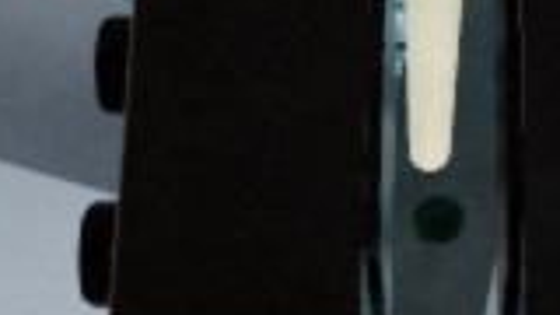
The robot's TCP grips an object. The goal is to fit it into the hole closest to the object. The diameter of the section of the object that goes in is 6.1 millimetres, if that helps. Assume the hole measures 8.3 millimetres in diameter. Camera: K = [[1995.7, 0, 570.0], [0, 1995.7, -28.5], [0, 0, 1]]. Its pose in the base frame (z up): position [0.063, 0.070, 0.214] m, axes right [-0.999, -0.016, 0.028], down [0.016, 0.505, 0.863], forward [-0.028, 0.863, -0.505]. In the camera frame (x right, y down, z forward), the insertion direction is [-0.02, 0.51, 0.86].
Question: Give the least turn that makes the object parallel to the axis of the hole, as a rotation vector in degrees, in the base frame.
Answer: [11, 0, 3]
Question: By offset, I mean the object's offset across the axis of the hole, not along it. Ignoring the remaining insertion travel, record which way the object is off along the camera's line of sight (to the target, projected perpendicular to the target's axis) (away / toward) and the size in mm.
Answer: Toward, 2.1 mm
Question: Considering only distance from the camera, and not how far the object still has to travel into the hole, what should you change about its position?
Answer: Move it farther from the camera
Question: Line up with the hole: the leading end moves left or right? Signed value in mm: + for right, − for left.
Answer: +0.3
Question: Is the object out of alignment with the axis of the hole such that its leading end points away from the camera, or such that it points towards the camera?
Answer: Away
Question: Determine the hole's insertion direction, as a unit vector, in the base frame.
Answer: [0.00, 1.00, 0.00]
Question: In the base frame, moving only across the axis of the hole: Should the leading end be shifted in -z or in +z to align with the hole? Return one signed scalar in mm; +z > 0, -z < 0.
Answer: -2.1
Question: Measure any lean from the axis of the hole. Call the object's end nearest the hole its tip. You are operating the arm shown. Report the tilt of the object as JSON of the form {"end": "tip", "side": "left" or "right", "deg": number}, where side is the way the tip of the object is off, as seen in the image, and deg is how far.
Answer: {"end": "tip", "side": "left", "deg": 2}
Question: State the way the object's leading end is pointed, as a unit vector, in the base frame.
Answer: [0.05, 0.98, -0.20]
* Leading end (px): (429, 152)
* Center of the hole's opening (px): (438, 219)
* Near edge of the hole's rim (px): (441, 243)
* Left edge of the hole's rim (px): (412, 222)
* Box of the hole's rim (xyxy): [413, 196, 463, 242]
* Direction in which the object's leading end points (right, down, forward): [-0.07, 0.33, 0.94]
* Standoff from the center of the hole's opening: 29.7 mm
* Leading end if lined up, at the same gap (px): (430, 140)
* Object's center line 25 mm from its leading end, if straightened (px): (421, 75)
